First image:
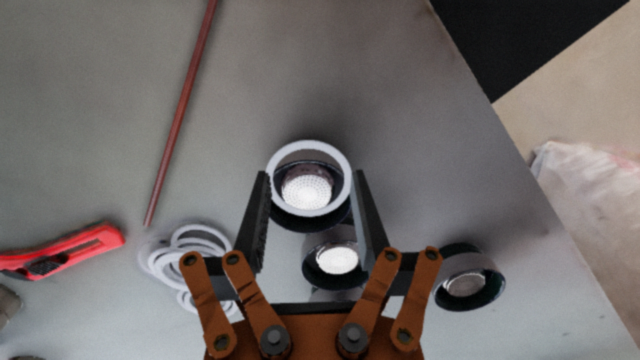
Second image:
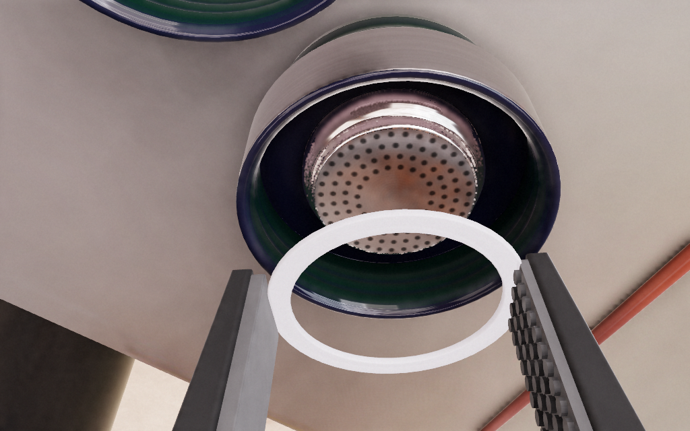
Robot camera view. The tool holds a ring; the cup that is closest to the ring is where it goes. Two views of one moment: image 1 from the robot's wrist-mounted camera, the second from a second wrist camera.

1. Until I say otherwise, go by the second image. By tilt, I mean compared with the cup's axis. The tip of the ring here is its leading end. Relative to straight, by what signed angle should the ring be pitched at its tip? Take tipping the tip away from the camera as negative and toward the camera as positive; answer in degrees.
-4°
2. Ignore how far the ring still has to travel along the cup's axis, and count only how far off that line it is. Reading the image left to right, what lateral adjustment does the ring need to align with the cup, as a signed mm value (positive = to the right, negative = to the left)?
+2 mm
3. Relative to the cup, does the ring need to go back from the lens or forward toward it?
Forward toward the lens, 21 mm.
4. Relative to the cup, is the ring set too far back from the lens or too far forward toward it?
Too far back from the lens, 21 mm.
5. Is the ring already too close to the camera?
No
